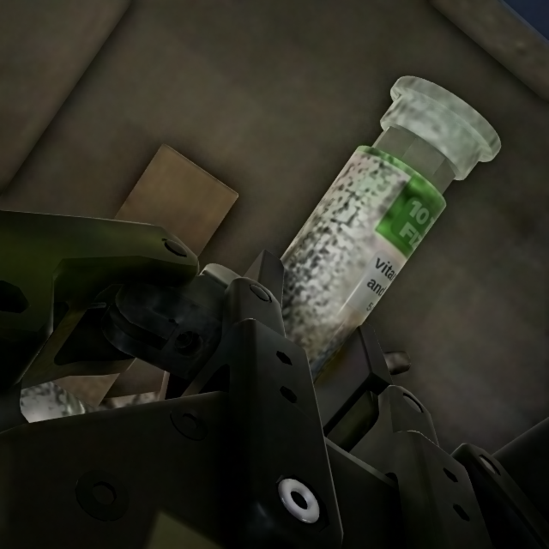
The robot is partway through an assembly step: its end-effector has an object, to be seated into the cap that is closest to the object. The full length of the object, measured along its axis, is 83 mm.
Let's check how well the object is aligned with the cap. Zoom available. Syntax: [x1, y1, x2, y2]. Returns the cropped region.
[239, 80, 549, 390]
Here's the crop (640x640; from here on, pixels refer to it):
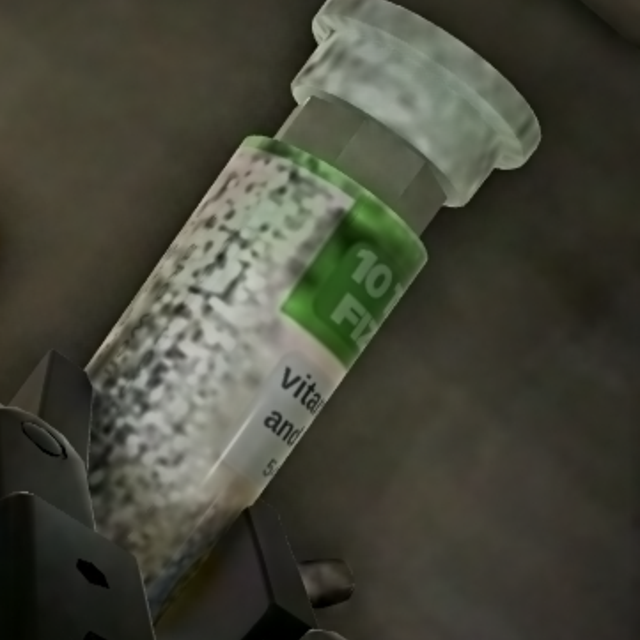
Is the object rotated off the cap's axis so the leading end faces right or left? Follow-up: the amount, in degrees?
left, 1°
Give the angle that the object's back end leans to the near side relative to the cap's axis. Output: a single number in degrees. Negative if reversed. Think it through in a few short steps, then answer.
If it were straight, the object would be seen about 79° from end-on
It's seen about 74° from end-on
Its back end leans 79 - 74 = 5° to the near side, so its leading end points to the far side
Answer: 5
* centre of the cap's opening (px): x=376, y=146
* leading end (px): x=369, y=151
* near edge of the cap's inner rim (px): x=390, y=127
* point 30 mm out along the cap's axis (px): x=242, y=325
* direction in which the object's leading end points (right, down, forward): [0.58, -0.81, -0.04]
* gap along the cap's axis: 1.5 mm
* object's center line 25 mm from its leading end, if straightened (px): x=256, y=303
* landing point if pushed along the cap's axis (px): x=376, y=142
